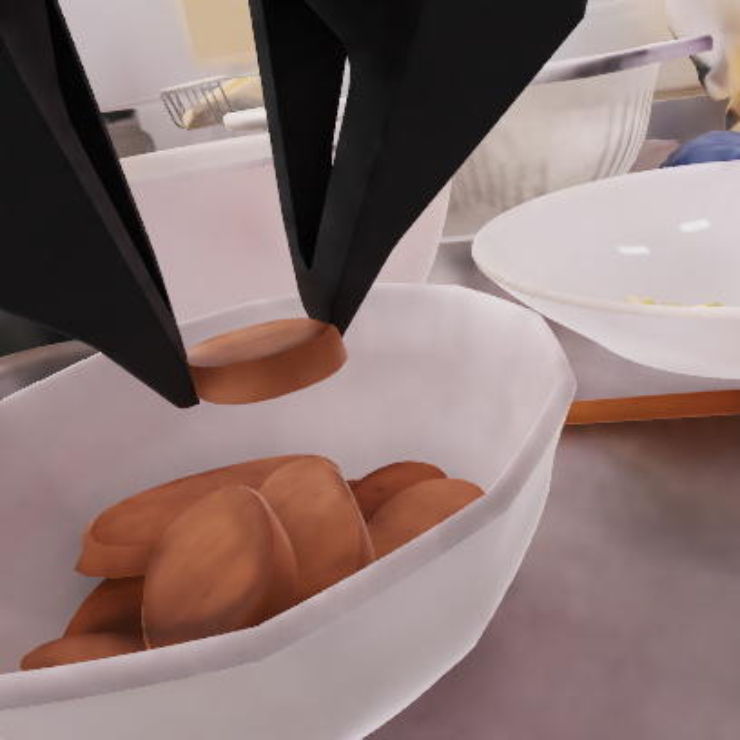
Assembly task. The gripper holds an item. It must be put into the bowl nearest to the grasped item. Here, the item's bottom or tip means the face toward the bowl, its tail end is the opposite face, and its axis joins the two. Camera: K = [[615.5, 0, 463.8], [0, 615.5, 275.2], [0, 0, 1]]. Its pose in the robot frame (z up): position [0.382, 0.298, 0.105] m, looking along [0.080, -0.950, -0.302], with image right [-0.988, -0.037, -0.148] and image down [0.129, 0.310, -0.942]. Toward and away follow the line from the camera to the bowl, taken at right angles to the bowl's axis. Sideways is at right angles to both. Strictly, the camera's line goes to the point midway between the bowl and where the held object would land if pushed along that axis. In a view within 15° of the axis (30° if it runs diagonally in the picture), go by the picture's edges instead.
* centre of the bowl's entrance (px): (251, 391)
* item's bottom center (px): (264, 369)
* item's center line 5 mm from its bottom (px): (256, 342)
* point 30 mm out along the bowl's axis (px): (206, 233)
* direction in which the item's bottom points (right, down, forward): [0.25, 0.96, 0.12]
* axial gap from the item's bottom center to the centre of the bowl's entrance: 5.7 mm
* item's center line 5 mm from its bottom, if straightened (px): (257, 343)
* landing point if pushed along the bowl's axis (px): (272, 399)
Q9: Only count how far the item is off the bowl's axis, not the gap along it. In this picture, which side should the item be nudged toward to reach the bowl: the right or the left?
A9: It should be nudged toward the left.
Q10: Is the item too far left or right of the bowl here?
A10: right
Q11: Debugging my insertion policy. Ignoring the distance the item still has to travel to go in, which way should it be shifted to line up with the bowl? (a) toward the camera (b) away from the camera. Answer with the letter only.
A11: b
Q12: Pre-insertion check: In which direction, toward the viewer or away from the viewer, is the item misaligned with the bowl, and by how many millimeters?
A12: Toward the viewer, 6.1 mm
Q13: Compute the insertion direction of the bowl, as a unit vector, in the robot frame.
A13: [0.00, 0.00, -1.00]
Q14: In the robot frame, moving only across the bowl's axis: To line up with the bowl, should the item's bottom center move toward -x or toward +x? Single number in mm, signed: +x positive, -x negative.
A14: 5.5
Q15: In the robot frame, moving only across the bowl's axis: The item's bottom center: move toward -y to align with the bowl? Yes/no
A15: yes
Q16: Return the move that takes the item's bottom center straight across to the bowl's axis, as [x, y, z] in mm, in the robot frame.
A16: [5.5, -4.1, 0.0]
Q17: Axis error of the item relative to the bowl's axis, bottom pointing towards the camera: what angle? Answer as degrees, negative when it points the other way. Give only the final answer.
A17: 12
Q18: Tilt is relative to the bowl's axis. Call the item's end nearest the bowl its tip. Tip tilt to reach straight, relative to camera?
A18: 12° away from the camera.
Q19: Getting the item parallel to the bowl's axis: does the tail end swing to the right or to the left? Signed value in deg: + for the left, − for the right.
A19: -1
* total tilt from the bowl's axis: 12°
